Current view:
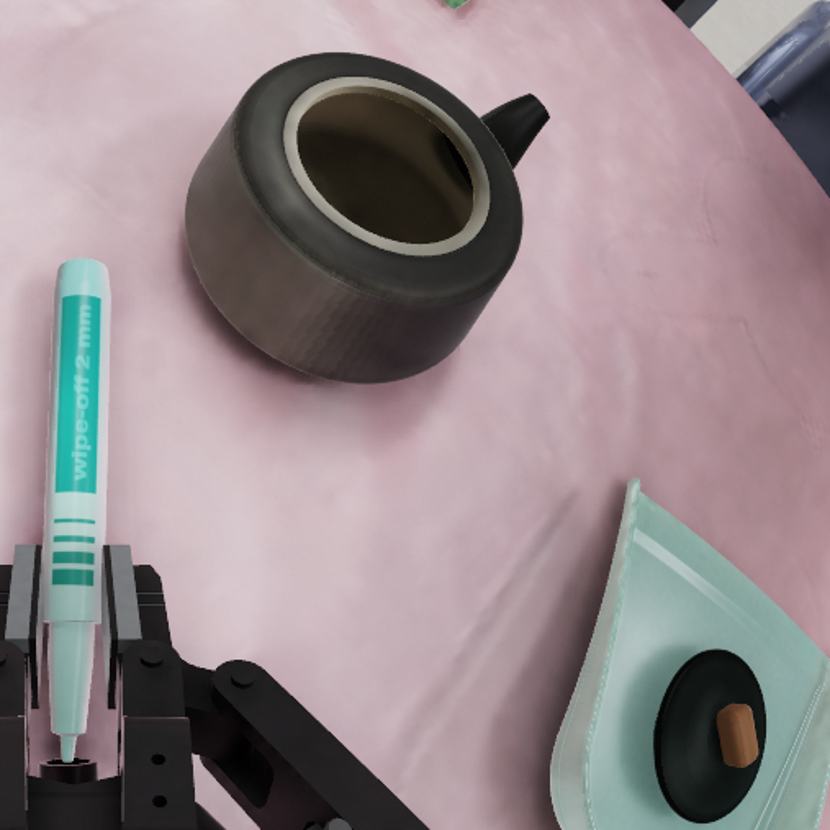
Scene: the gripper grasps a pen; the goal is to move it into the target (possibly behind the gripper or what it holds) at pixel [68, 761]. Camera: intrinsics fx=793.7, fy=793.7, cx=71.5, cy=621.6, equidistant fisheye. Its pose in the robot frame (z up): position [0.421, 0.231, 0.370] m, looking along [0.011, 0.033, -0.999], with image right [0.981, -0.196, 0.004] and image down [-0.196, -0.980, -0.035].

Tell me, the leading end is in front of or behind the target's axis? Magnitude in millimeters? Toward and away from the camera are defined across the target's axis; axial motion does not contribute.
Unclear from this view: probably between 18.0 mm in front and 4.0 mm in front. I'd look again from closer, or from another side.
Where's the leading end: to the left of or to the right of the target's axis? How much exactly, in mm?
0.2 mm left
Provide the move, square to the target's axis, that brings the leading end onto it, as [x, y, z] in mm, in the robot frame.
[0.1, 0.0, -7.0]
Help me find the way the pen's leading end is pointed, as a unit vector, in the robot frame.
[-0.23, -0.97, 0.01]
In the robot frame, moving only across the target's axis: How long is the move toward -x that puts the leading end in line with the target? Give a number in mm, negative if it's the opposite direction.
-0.1
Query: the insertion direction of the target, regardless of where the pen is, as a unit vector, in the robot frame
[-0.16, -0.99, 0.00]
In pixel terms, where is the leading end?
(67, 762)
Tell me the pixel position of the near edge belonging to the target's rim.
(68, 765)
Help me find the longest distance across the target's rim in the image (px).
45
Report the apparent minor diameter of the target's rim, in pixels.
6
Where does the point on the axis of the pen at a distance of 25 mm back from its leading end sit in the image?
(70, 667)
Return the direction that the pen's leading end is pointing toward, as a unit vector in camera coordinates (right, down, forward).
[-0.03, 1.00, -0.05]
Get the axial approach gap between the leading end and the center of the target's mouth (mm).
0.9
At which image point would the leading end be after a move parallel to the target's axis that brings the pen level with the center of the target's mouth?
(67, 765)
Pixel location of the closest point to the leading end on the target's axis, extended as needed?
(67, 758)
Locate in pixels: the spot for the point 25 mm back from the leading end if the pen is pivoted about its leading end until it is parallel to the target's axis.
(63, 667)
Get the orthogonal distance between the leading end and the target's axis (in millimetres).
7.0
